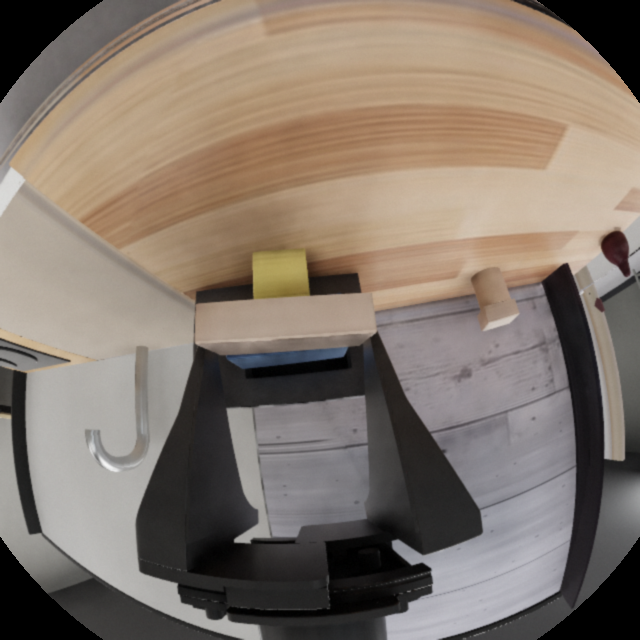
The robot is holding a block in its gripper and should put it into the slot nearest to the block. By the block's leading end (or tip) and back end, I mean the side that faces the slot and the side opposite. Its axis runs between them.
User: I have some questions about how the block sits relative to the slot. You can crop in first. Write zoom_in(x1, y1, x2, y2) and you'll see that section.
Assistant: zoom_in(180, 250, 380, 450)
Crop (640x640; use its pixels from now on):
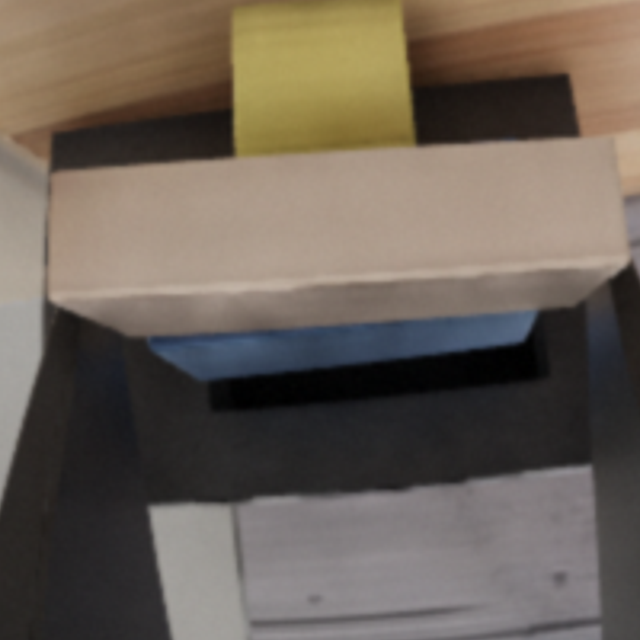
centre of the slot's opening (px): (374, 355)
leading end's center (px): (346, 272)
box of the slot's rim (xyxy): [205, 295, 551, 412]
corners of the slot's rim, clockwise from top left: (205, 329), (539, 295), (551, 379), (209, 412)
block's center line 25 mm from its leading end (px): (332, 224)
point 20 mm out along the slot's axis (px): (363, 332)
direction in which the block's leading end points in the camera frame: [-0.06, 0.25, 0.97]
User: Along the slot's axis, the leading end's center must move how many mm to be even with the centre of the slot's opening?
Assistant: Hard to tell when looking along the axis: probably 29 to 45 mm. A look from the side would settle it.
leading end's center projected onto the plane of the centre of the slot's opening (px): (373, 337)
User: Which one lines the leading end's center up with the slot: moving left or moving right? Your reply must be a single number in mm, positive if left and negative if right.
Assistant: -0.2
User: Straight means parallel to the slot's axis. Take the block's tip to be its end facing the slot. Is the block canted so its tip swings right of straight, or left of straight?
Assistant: Left
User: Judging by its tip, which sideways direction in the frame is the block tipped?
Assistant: Left
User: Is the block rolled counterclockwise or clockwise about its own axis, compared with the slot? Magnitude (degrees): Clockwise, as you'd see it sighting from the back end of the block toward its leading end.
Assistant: clockwise, 1.4°
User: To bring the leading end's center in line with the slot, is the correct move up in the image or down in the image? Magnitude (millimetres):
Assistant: down, 3.3 mm
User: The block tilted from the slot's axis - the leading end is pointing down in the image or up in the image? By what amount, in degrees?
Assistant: up, 4.7°
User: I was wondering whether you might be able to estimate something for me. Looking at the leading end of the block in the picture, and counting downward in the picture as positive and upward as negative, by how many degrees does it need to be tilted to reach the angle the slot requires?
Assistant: +4.7°
